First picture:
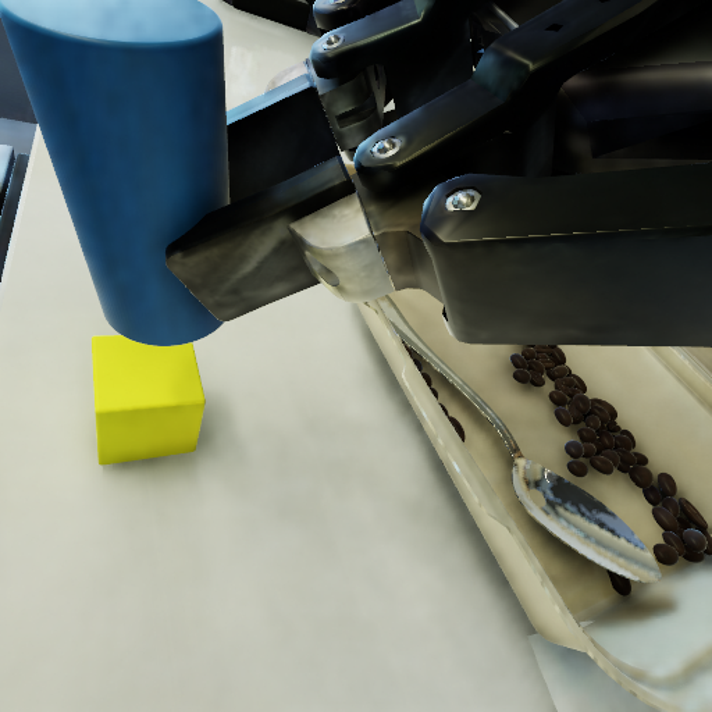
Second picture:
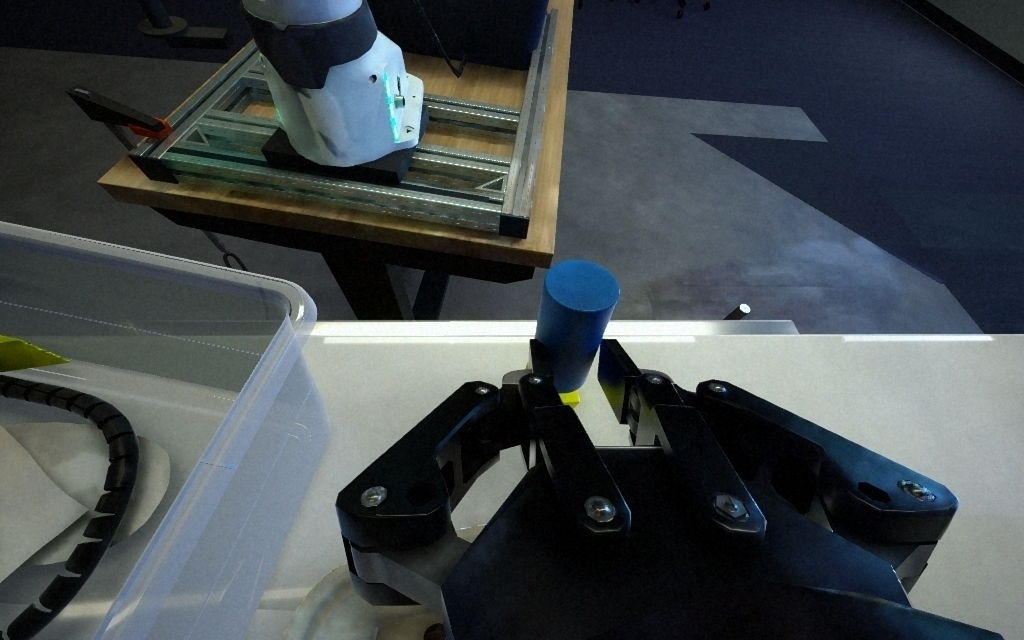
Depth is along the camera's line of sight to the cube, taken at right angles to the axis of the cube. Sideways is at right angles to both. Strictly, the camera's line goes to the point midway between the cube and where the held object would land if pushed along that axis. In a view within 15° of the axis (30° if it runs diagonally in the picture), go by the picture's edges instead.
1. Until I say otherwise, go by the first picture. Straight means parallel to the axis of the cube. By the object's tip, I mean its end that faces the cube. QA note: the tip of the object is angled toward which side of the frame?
Right
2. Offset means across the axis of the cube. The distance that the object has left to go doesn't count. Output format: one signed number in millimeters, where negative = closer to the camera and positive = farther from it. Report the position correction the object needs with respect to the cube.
3.0
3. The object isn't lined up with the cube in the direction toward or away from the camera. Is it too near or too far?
Too near
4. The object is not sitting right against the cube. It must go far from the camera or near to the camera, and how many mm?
Far from the camera, by 3.0 mm.
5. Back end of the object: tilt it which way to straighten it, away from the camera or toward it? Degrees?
Away from the camera, 2°
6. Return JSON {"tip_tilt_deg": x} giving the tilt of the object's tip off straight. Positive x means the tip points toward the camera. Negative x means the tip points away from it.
{"tip_tilt_deg": -2}
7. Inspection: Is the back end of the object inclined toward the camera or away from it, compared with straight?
The back end is inclined 2° toward the camera.
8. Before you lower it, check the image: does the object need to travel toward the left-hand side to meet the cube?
Yes
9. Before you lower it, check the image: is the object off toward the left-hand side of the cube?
No
